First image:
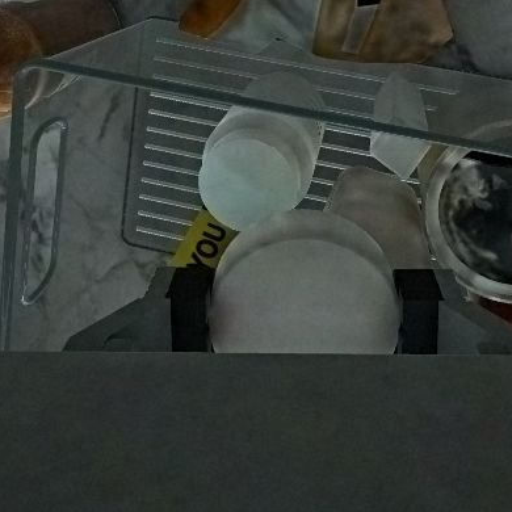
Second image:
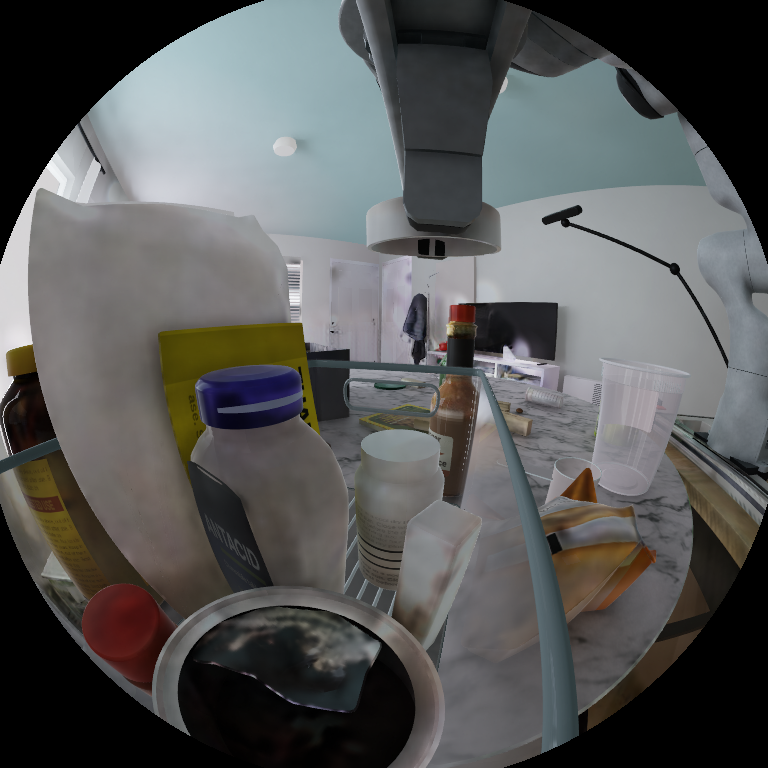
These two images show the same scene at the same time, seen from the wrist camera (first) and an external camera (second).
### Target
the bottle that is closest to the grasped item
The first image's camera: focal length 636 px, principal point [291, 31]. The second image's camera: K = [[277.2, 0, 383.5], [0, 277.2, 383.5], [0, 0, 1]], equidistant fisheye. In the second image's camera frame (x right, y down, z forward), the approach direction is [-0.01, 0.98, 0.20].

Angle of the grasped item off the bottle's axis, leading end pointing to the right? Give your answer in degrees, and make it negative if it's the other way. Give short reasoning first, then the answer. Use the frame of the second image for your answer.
Leading end at [434, 248]
10 mm back along its center line: [433, 222]
If it were straight, that would be at [433, 223]
The difference has a component of 0.4 px to the left
At about 2.82 px/mm, that's 0.4 / 2.82 = 0.1 mm
Its rear end leans asin(0.1 / 10) = 1° that way, so its leading end points to the right
Answer: 1

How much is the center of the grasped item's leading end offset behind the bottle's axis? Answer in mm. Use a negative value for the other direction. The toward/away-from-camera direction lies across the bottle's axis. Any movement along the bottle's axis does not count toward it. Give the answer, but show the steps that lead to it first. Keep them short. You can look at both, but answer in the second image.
The second image: leading end at [434, 248], bottle at [400, 443]
The first image: leading end at [303, 291], bottle at [247, 186]
Let g be the gap along the axis, d the offset away from the second image's camera, and s the offset to the right in the second image
s ≈ 11.9 mm
In the second image it looks 65.4 mm out along the axis: 0.91 g + 0.41 d - 0.02 s = 65.4
In the first image it looks 25.3 mm across the axis (right is positive): -0.9 d - 0.44 s = 25.3
Solving: g = 87.4 mm, d = -33.9 mm
Answer: -33.9

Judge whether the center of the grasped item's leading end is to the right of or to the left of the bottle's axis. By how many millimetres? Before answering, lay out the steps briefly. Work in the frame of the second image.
Leading end at [434, 248], bottle at [400, 443]
Gap along the axis ≈ 87.0 mm
Pushed straight on, it lands at [425, 478]
Its miss has a component of 26.1 px to the right
Scale that way ≈ 2.19 px/mm
Offset = 26.1 / 2.19 = 11.9 mm
Answer: Right, 11.9 mm

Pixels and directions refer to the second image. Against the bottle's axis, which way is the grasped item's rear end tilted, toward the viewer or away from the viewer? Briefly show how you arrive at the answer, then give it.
If it were straight, the grasped item would be seen about 106° from end-on
It's seen about 99° from end-on
Its rear end leans 106 - 99 = 7° toward the viewer, so its leading end points away from the viewer
Answer: Toward
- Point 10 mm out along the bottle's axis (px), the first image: [241, 197]
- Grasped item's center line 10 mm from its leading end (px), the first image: [304, 316]
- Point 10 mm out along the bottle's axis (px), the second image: [401, 425]
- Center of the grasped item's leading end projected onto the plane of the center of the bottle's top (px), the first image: [330, 161]
